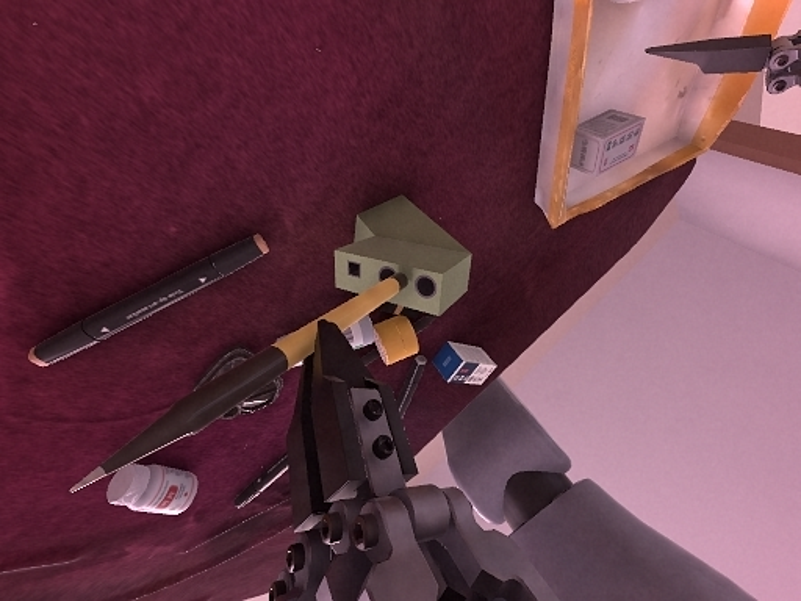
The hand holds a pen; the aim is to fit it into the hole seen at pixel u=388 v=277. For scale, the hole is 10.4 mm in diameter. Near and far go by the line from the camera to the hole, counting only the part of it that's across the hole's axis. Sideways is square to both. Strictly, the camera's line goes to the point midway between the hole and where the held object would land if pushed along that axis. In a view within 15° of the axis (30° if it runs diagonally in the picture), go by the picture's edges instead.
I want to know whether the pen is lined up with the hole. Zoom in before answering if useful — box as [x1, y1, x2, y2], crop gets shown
[310, 190, 470, 350]
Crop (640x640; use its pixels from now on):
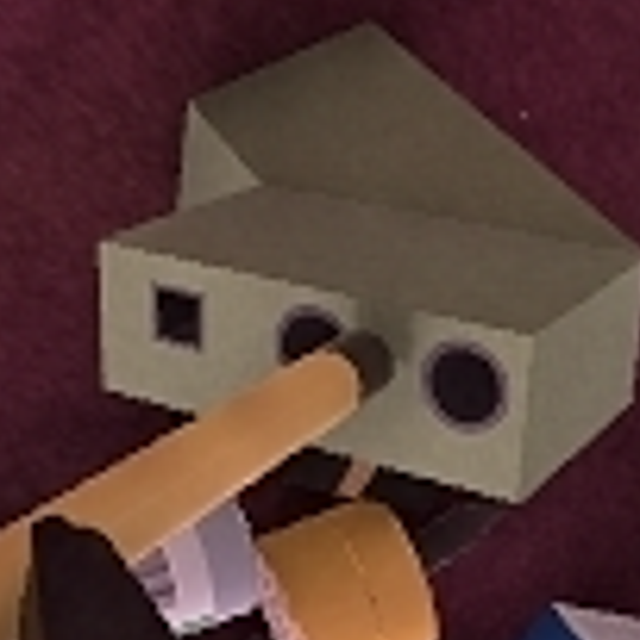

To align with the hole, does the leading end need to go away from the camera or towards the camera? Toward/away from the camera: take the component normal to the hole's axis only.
away

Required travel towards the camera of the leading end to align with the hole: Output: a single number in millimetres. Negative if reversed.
-7.1

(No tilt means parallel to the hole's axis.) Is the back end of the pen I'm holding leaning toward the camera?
Yes.

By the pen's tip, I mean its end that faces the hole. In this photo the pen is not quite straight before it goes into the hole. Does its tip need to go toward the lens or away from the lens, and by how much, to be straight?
Toward the lens, 6°

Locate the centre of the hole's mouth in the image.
(313, 350)

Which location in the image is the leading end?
(365, 361)

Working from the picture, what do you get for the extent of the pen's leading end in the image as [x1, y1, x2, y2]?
[335, 328, 396, 392]

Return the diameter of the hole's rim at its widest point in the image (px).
75

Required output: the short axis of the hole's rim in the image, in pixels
60

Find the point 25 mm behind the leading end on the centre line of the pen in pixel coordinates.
(280, 415)

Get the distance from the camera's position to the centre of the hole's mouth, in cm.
19.3 cm

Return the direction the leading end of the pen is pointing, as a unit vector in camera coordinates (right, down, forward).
[0.41, -0.31, 0.86]

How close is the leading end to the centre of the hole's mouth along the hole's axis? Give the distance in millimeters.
0.6 mm

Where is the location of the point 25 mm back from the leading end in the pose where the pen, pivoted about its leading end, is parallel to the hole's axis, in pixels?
(262, 421)

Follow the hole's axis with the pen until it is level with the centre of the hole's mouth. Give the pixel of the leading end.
(367, 359)

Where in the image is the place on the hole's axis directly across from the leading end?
(311, 351)

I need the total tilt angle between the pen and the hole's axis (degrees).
6
